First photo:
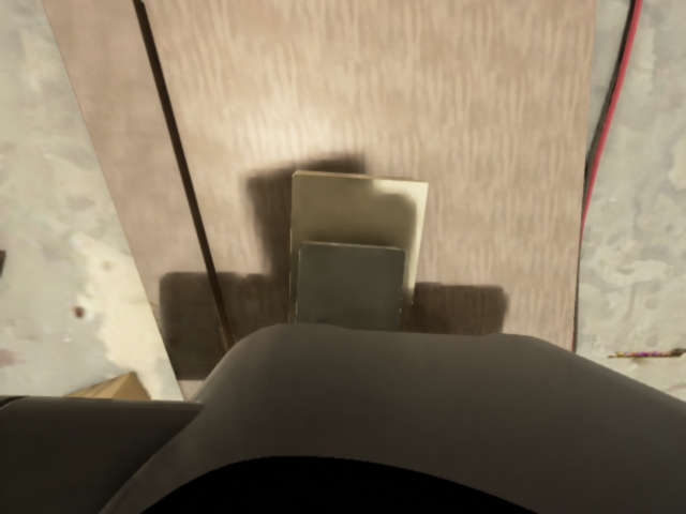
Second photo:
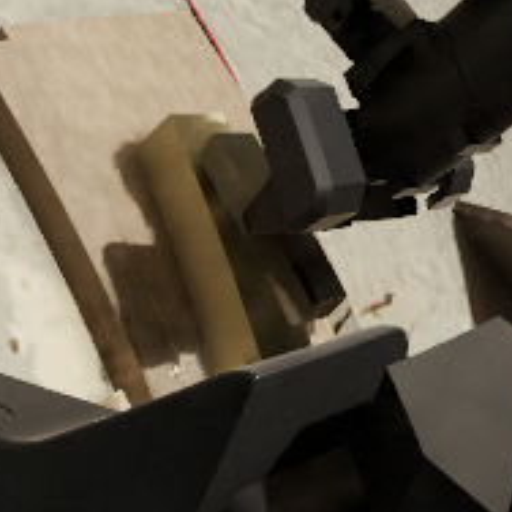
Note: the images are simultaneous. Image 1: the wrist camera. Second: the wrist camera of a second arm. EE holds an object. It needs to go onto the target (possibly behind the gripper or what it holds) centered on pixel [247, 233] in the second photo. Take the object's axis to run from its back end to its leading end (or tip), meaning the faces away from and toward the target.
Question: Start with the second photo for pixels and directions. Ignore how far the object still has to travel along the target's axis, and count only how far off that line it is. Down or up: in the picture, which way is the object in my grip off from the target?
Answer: down

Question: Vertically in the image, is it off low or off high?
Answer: Low

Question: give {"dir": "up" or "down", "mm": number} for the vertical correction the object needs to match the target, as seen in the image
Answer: {"dir": "up", "mm": 6.1}

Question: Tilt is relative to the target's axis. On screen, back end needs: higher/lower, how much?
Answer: Lower, 11°

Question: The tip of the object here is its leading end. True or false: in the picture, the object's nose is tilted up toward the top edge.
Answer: False

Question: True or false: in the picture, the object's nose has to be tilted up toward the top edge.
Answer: True

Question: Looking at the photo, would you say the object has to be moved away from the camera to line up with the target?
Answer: Yes

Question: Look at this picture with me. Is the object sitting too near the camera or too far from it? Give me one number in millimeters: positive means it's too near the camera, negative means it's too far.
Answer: +7.0 mm

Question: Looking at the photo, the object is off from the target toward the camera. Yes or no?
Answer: Yes
